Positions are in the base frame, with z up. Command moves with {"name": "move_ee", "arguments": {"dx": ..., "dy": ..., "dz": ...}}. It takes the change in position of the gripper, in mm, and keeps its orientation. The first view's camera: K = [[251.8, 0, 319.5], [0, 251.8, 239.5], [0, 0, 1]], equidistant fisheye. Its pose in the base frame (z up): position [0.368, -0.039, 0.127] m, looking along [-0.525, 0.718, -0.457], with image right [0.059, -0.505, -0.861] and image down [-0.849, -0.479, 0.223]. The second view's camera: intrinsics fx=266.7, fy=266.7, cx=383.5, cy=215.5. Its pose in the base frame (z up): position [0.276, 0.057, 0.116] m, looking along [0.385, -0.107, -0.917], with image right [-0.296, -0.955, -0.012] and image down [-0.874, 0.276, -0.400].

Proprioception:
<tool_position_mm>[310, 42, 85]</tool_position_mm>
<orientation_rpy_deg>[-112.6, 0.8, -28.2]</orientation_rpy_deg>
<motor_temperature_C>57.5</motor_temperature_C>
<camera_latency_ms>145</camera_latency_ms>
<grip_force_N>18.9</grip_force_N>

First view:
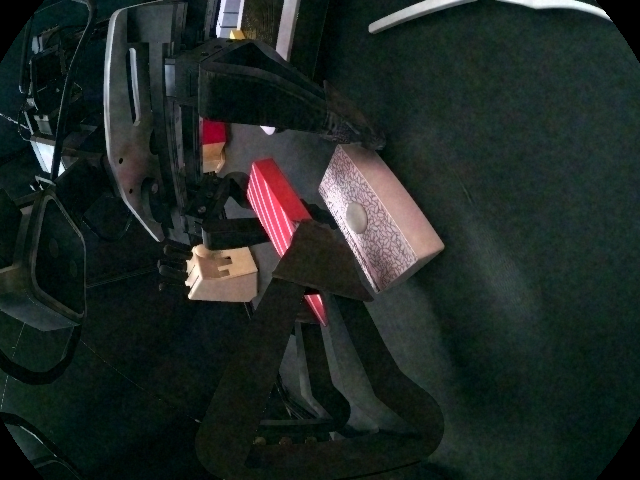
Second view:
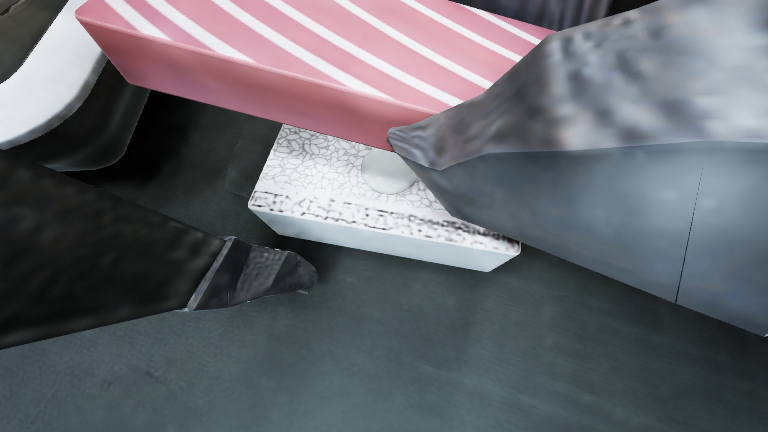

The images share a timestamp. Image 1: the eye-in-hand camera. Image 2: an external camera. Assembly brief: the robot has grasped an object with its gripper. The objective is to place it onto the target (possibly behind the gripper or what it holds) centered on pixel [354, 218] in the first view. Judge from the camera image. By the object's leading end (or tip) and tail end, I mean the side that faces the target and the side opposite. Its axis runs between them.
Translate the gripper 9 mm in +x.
{"name": "move_ee", "arguments": {"dx": 9, "dy": 0, "dz": 0}}

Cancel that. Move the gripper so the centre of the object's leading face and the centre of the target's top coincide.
{"name": "move_ee", "arguments": {"dx": 3, "dy": -1, "dz": -26}}
